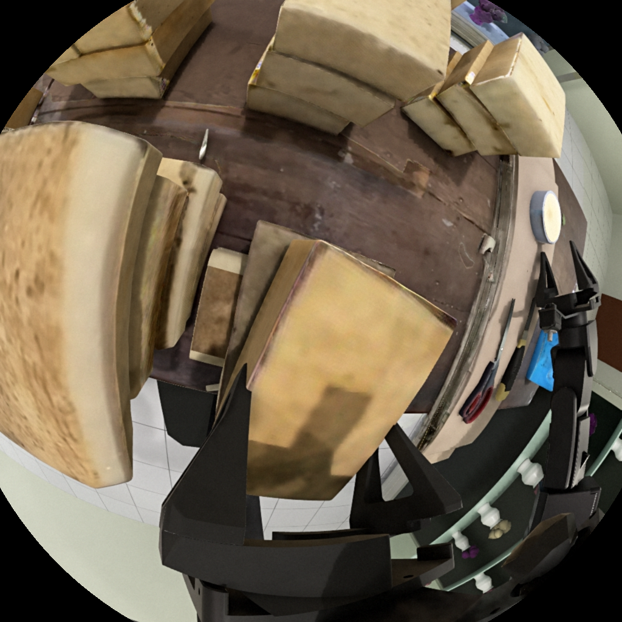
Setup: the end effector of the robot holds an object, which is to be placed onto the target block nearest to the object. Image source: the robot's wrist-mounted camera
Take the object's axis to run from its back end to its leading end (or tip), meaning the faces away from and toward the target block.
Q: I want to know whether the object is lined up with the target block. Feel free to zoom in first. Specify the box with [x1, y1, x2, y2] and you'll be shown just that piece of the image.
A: [130, 200, 480, 550]
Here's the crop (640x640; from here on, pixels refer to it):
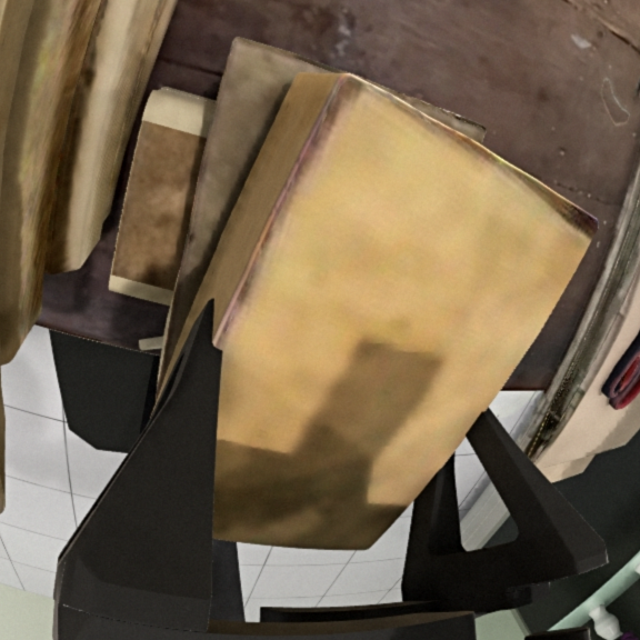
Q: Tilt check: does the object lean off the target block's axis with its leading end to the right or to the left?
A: Left
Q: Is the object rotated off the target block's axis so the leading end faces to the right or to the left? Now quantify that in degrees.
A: Left, 2°
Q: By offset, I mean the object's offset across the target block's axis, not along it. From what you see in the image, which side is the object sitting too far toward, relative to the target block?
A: The right
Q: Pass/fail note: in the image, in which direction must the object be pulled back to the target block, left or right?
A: Left
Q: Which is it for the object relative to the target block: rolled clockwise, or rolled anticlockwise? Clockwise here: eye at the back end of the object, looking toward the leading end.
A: Clockwise
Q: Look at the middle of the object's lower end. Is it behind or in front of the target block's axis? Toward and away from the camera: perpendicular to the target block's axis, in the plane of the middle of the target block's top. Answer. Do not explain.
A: Behind
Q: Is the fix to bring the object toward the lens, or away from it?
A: Toward the lens, 7.2 mm.
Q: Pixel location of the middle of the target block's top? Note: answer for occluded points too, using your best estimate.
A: (305, 279)
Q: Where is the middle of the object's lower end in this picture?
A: (321, 311)
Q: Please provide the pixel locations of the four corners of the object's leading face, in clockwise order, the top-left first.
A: (299, 66), (505, 180), (335, 462), (145, 421)
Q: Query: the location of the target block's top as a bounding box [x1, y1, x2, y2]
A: [145, 34, 489, 434]
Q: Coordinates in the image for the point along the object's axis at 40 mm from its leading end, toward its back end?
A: (355, 383)
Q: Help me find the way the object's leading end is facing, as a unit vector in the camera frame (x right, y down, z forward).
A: [-0.25, -0.28, 0.93]
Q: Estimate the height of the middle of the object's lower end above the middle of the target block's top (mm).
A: 12.5 mm
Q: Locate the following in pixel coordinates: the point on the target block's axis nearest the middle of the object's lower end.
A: (311, 296)
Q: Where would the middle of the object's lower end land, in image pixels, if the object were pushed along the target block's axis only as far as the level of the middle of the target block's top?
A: (314, 294)
